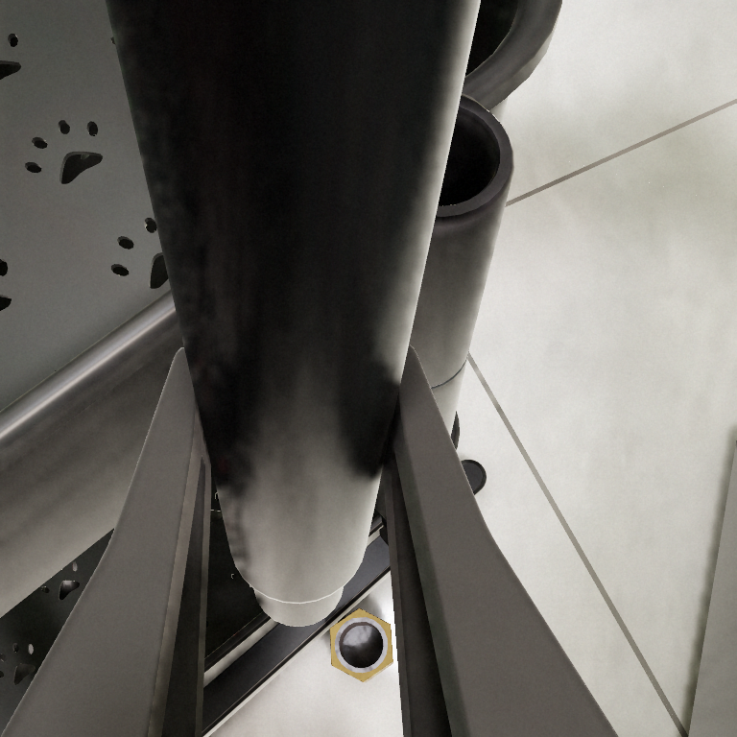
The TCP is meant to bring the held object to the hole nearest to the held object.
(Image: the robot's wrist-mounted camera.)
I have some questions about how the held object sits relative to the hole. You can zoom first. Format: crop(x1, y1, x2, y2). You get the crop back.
crop(180, 467, 450, 737)
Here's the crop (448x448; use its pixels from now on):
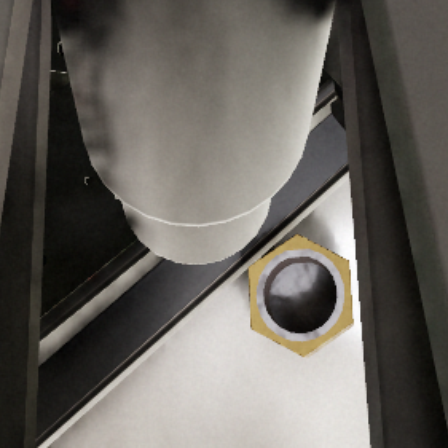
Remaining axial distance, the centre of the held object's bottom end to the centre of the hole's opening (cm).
Hard to tell when looking along the axis: about 29.6 to 34.9 cm. A look from the side would help.
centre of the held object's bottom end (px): [196, 190]
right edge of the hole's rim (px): [337, 294]
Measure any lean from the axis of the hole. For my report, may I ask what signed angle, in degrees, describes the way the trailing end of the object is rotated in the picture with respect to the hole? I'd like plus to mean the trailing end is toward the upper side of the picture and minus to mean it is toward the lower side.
+10°
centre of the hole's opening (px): [300, 294]
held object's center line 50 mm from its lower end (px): [196, 64]
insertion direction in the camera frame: [0.03, 0.36, 0.93]
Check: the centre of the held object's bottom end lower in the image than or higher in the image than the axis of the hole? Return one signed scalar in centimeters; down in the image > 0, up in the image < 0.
0.0
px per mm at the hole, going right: 2.8
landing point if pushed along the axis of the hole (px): [294, 294]
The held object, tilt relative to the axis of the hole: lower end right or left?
left
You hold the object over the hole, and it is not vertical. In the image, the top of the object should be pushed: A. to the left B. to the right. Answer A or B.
A
